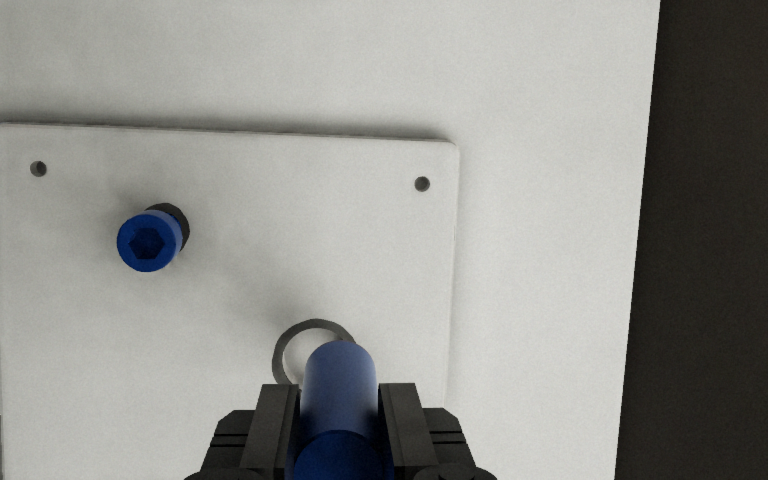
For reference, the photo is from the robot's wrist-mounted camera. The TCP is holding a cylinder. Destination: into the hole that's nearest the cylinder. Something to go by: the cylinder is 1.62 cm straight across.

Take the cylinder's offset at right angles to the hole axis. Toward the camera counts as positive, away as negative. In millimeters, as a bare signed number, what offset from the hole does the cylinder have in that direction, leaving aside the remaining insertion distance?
2.7

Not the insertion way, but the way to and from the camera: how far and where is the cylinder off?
2.7 mm too close to the camera

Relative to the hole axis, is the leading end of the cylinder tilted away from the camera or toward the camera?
Toward
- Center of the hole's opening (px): (316, 361)
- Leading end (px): (340, 373)
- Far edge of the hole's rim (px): (315, 394)
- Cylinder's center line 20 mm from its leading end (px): (339, 408)
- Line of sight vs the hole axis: 18 degrees
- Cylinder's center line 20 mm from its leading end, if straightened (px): (340, 405)
